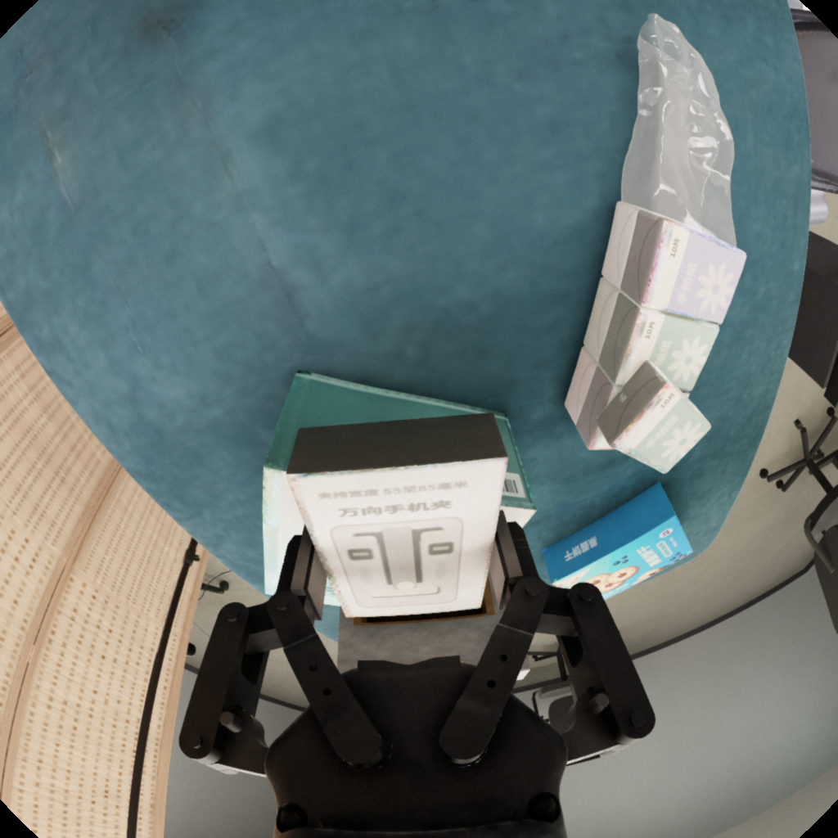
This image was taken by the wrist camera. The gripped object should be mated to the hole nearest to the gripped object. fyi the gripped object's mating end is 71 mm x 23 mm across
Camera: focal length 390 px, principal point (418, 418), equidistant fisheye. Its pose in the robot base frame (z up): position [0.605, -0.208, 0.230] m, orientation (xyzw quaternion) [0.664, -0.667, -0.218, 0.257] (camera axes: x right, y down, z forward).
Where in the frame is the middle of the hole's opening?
(422, 601)
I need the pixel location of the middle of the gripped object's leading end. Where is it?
(411, 595)
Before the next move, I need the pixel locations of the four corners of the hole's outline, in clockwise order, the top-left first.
(362, 586), (481, 577), (486, 613), (361, 622)
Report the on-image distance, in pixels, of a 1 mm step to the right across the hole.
1.7
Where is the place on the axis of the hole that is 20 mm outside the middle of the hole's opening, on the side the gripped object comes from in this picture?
(420, 586)
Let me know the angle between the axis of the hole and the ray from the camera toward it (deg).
24
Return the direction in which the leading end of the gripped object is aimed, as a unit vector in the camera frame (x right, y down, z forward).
[0.06, 0.78, 0.62]
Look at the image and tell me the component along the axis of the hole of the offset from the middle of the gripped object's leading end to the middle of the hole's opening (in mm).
21.3
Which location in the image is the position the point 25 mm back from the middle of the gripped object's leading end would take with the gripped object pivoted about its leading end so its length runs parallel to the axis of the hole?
(407, 574)
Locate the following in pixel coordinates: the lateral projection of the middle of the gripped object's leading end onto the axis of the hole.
(420, 585)
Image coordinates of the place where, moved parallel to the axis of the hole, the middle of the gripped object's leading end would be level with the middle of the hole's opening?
(414, 610)
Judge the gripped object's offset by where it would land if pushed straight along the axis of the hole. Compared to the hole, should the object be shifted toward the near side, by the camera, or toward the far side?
Toward the far side, 5.3 mm.
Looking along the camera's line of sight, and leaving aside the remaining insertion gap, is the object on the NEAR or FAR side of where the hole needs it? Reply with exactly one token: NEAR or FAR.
NEAR
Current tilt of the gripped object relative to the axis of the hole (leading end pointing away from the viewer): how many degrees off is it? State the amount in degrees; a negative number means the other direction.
-1
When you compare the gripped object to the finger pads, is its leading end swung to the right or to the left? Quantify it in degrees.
1° right
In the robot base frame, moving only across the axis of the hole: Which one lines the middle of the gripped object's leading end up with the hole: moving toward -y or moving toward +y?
-y
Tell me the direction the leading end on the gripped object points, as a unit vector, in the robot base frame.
[-1.00, -0.08, 0.02]
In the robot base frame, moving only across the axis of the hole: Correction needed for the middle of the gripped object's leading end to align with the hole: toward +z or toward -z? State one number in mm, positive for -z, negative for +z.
5.8
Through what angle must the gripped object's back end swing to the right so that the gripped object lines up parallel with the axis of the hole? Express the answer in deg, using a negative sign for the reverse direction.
0
